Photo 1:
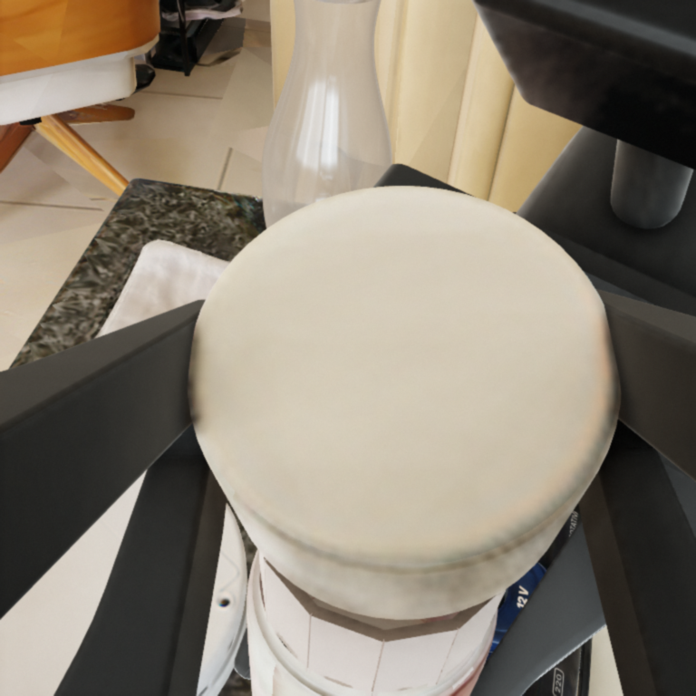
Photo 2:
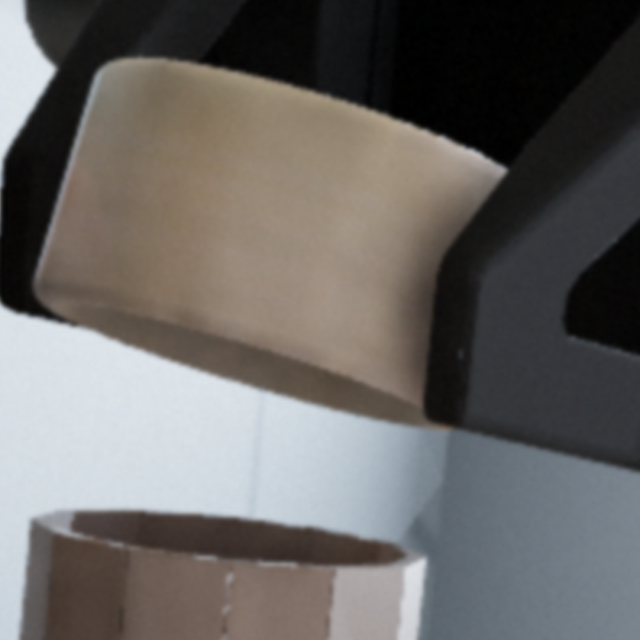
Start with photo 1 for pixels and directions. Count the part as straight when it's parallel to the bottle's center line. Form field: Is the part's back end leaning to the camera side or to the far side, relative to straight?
The back end leans 14° to the camera side.
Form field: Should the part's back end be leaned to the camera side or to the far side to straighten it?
The back end should be leaned 14° to the far side.
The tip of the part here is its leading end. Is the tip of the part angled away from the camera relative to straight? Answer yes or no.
yes
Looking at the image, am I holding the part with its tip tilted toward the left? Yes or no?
No
